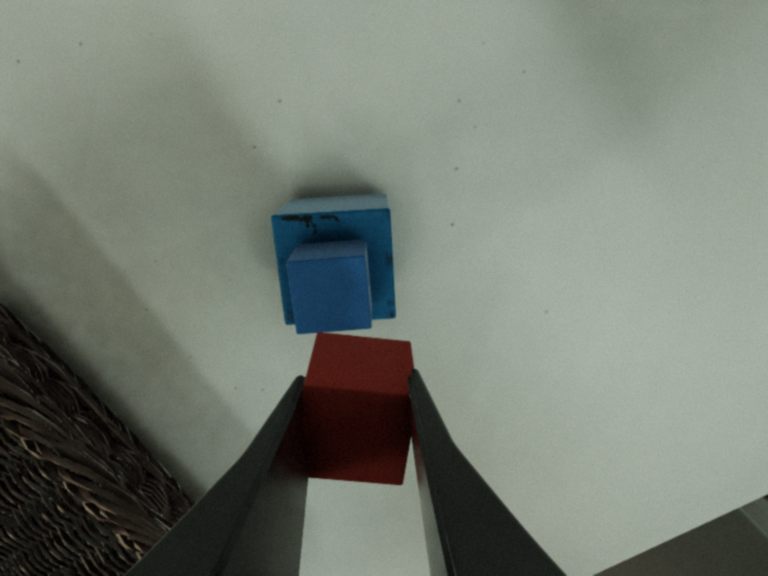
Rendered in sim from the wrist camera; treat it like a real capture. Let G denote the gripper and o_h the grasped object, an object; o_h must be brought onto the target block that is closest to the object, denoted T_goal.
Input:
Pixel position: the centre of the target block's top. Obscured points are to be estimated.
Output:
[329, 296]

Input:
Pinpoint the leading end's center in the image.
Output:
[359, 377]

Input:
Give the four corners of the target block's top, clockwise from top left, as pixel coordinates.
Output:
[285, 261], [365, 255], [372, 329], [295, 335]

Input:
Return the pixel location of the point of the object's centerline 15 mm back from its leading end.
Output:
[357, 406]

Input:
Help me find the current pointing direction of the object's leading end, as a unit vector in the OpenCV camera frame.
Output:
[-0.01, -0.38, 0.93]

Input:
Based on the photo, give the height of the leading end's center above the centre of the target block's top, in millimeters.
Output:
38

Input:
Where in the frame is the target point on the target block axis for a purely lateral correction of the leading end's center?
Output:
[318, 337]

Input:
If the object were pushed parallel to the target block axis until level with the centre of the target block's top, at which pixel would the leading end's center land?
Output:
[362, 329]

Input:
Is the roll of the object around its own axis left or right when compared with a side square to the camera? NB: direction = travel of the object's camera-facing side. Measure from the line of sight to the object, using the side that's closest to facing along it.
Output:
right

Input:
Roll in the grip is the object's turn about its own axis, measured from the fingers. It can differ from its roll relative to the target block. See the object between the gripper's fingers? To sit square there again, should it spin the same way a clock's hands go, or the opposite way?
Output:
It should spin the opposite way to a clock's hands, by 10°.

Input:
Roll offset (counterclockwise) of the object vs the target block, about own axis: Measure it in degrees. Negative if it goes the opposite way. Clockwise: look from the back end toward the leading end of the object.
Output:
-11

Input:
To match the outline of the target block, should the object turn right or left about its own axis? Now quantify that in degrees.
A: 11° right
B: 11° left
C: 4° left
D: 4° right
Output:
B

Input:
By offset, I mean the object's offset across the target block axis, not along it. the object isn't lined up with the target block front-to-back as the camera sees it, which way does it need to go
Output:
forward, toward the camera

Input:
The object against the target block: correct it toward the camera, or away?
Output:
toward the camera

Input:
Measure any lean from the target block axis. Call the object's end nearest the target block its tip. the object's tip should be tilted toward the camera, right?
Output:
no

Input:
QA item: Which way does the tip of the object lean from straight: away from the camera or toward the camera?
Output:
The tip leans 4° toward the camera.
